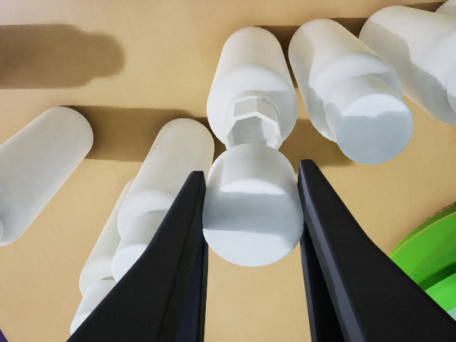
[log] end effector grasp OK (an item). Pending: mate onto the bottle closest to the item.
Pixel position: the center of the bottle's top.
(252, 139)
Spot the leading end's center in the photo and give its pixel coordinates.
(251, 183)
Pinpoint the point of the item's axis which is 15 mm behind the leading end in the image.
(252, 210)
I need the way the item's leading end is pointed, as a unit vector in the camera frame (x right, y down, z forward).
[0.04, -0.43, 0.90]
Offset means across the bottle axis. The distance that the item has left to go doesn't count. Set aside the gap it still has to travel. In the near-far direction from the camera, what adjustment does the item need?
Move it nearer the camera.
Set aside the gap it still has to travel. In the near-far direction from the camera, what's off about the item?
It's too far from the camera.
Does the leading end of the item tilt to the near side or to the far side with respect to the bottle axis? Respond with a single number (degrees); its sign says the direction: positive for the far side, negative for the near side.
+1.2
